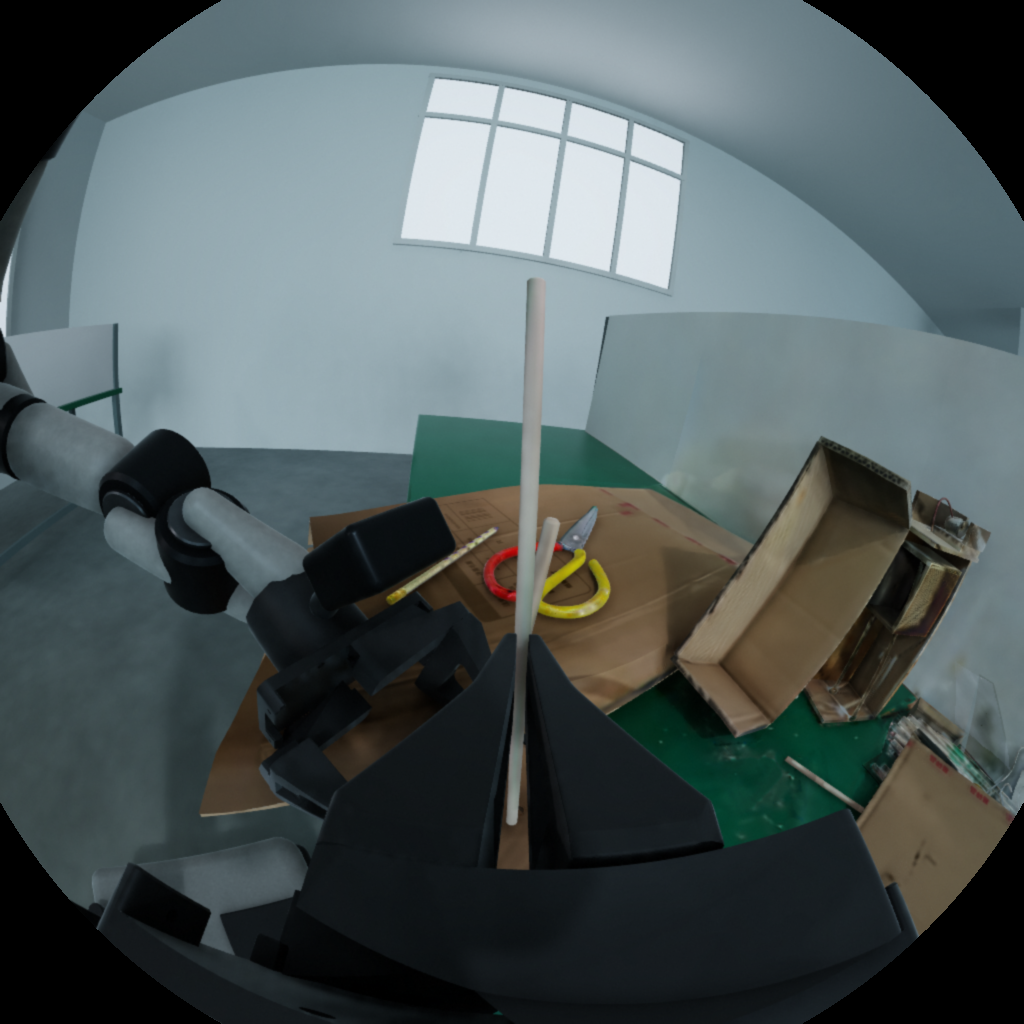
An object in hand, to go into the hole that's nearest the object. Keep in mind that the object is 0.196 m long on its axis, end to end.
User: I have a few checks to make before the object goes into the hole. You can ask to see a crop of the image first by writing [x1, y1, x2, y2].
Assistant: [460, 770, 560, 870]
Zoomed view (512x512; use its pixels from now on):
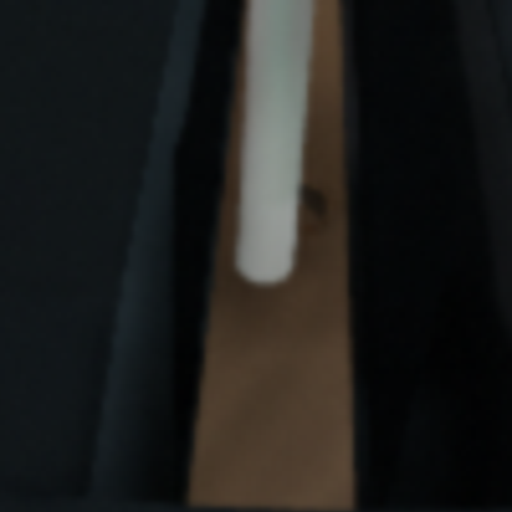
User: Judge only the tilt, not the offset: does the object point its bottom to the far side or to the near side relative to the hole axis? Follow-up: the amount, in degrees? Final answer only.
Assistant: near side, 4.4°
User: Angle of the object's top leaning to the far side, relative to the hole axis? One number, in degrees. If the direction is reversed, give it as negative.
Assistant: 4.4
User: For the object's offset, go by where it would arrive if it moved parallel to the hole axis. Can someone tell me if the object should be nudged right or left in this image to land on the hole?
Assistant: It should be nudged right.
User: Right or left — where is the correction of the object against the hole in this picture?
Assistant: Right
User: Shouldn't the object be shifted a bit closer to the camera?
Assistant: No
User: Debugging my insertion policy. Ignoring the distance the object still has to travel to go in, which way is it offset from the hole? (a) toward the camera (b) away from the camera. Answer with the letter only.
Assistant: a
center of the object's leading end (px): (264, 265)
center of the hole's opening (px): (301, 205)
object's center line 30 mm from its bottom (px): (276, 80)
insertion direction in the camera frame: [-0.14, 0.91, 0.39]
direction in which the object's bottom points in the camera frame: [-0.03, 0.96, 0.28]
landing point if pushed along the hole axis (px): (259, 278)
